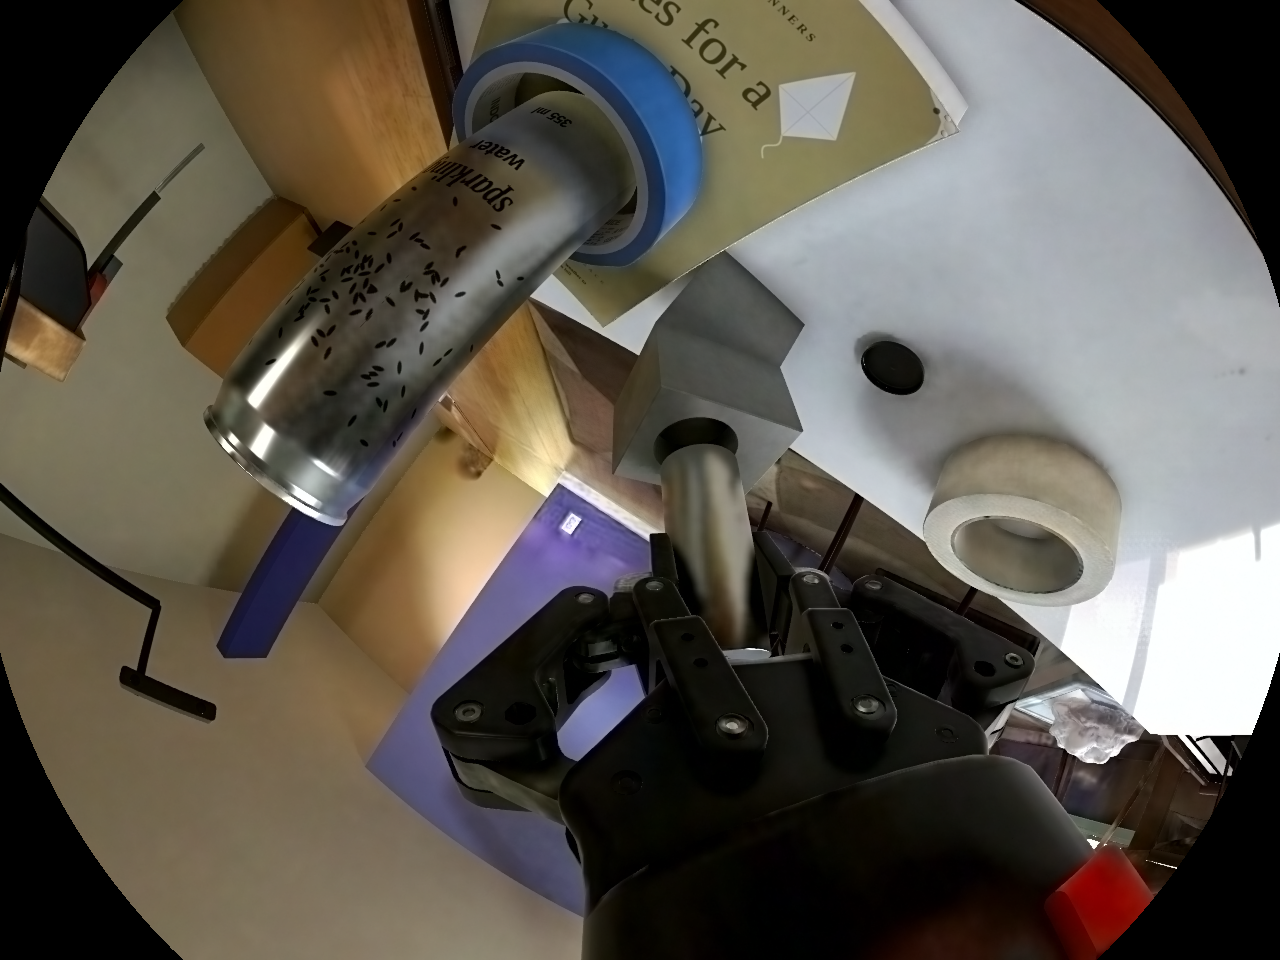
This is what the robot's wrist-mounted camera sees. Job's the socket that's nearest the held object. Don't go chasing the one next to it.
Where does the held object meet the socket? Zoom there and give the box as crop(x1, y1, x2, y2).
crop(540, 400, 890, 750)
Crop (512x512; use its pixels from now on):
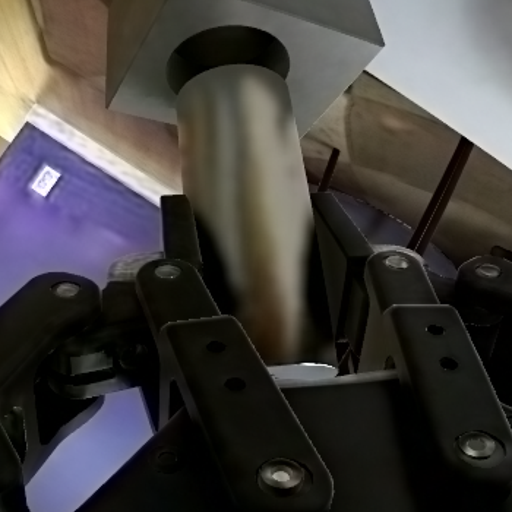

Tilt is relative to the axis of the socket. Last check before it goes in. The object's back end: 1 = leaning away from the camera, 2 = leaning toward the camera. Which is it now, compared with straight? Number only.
1

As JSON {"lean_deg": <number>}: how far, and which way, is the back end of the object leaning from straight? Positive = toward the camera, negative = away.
{"lean_deg": -2.9}

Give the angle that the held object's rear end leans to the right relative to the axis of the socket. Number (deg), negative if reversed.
+0.7

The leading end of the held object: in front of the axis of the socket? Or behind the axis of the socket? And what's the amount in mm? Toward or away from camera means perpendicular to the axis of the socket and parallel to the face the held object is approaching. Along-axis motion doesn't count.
7.2 mm behind

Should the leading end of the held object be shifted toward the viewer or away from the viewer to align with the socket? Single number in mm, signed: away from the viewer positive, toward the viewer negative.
-7.2

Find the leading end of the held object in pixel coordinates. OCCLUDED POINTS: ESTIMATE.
(232, 100)

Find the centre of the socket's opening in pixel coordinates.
(228, 70)

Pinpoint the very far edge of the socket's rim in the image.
(233, 109)

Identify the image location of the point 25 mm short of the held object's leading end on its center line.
(243, 179)

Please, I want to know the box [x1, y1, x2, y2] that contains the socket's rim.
[165, 25, 290, 109]

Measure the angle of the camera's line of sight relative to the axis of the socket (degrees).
48.3

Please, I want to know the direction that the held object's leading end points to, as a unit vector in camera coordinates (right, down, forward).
[-0.04, -0.81, 0.58]

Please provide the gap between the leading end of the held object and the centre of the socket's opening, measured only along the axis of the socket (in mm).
5.0

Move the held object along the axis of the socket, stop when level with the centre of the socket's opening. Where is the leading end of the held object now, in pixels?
(230, 87)

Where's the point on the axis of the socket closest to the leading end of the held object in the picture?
(230, 84)
